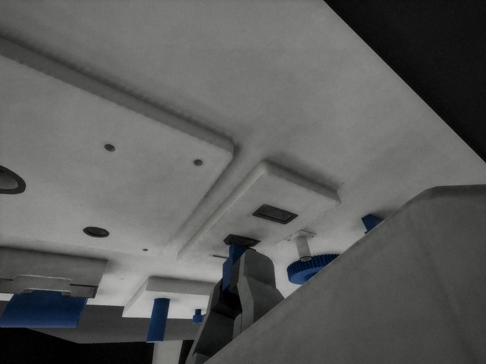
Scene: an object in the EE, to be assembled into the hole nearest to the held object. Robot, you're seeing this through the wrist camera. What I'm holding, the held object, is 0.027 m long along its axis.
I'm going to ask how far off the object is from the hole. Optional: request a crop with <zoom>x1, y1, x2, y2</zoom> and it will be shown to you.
<zoom>190, 200, 290, 300</zoom>
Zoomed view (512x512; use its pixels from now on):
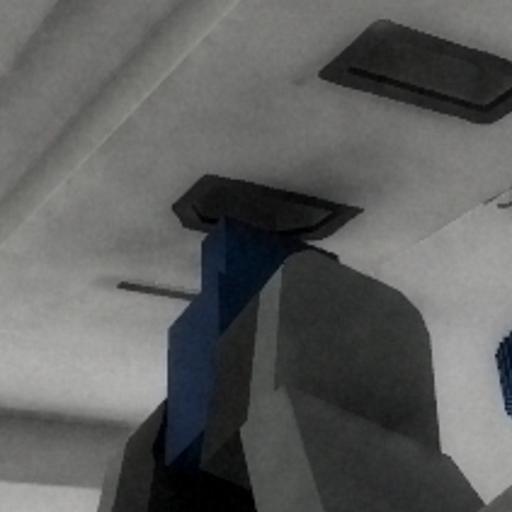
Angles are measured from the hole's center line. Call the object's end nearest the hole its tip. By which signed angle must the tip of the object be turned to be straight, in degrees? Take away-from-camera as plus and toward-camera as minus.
-15°
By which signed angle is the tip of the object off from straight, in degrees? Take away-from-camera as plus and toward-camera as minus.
+15°
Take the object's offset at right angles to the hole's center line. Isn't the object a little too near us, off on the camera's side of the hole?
No
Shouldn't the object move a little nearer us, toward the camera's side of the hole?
Yes
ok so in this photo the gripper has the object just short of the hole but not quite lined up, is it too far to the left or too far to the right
too far to the right
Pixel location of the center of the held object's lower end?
[266, 252]
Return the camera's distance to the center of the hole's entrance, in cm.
13.9 cm
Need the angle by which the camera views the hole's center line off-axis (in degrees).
65°
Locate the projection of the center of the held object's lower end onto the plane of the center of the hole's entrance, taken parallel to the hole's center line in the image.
[265, 224]
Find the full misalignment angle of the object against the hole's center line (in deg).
15°
